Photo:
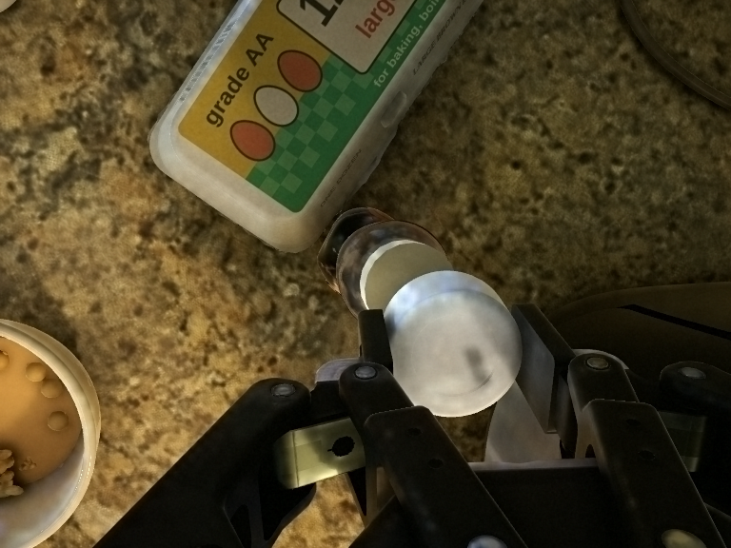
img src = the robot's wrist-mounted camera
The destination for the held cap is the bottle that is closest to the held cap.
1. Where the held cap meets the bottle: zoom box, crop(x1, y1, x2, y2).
crop(290, 190, 550, 450)
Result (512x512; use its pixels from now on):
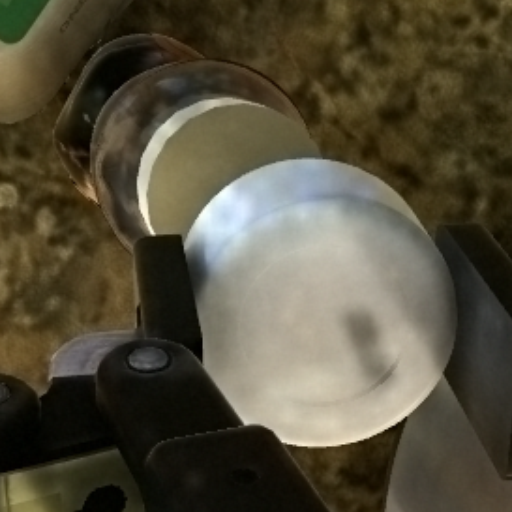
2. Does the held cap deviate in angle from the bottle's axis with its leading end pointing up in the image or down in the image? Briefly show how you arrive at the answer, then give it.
Leading end at (303, 281)
10 mm back along its center line: (314, 304)
If it were straight, that would be at (320, 296)
The difference has a component of 7.3 px down in the image
At about 6.43 px/mm, that's 7.3 / 6.43 = 1.1 mm
Its tail end leans asin(1.1 / 10) = 6° that way, so its leading end points up in the image
Answer: Up
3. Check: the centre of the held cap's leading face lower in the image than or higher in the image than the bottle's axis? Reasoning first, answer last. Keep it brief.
Leading end at (303, 281), bottle at (238, 197)
Gap along the axis ≈ 33.0 mm
Pushed straight on, it lands at (259, 241)
Its miss has a component of 45.1 px down in the image
Scale that way ≈ 5.19 px/mm
Offset = 45.1 / 5.19 = 8.7 mm
Answer: Lower
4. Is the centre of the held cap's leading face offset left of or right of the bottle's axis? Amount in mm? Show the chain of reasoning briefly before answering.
Leading end at (303, 281), bottle at (238, 197)
Gap along the axis ≈ 33.0 mm
Pushed straight on, it lands at (259, 241)
Its miss has a component of 21.0 px right
Scale that way ≈ 5.18 px/mm
Offset = 21.0 / 5.18 = 4.1 mm
Answer: 4.1 mm right
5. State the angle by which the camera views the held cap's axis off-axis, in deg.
22
